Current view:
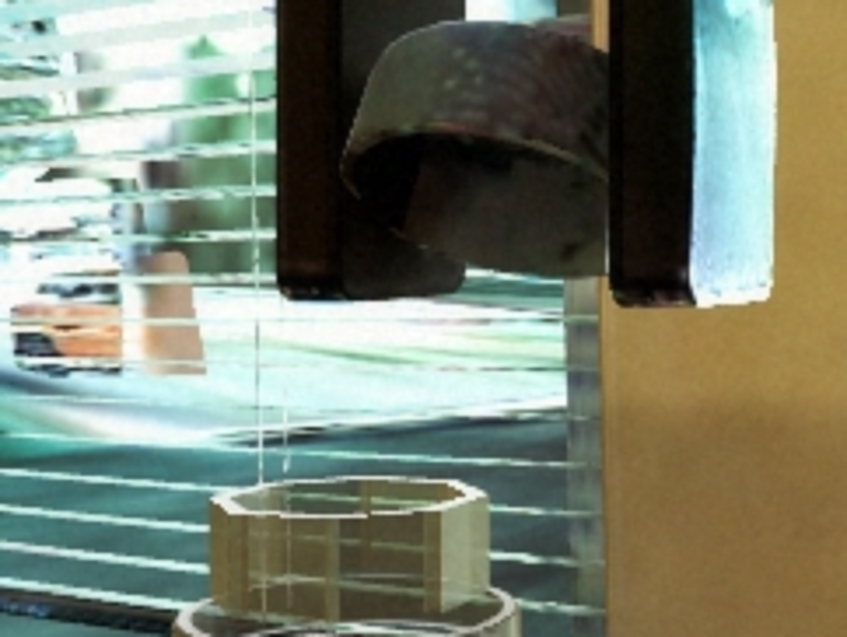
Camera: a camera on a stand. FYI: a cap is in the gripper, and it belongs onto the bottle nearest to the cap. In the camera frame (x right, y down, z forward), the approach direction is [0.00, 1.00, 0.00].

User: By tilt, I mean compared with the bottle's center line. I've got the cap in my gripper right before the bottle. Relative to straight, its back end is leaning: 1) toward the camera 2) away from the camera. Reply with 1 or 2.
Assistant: 2
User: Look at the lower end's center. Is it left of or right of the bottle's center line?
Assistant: Right
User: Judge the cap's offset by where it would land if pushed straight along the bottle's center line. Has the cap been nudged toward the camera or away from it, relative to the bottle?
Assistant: Away from it
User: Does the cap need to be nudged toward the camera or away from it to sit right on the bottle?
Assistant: Toward it
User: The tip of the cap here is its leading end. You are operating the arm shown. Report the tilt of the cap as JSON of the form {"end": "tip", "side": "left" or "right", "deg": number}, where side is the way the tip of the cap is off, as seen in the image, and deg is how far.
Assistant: {"end": "tip", "side": "left", "deg": 13.9}
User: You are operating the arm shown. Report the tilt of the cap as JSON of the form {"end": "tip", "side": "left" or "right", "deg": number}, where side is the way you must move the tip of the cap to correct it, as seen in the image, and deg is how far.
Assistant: {"end": "tip", "side": "right", "deg": 13.9}
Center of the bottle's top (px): x=349, y=495
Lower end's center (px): x=498, y=209
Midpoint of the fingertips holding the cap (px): x=527, y=298
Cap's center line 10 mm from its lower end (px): x=524, y=107
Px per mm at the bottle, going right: 13.0
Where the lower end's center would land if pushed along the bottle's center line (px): x=500, y=480
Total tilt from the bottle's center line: 27.2°
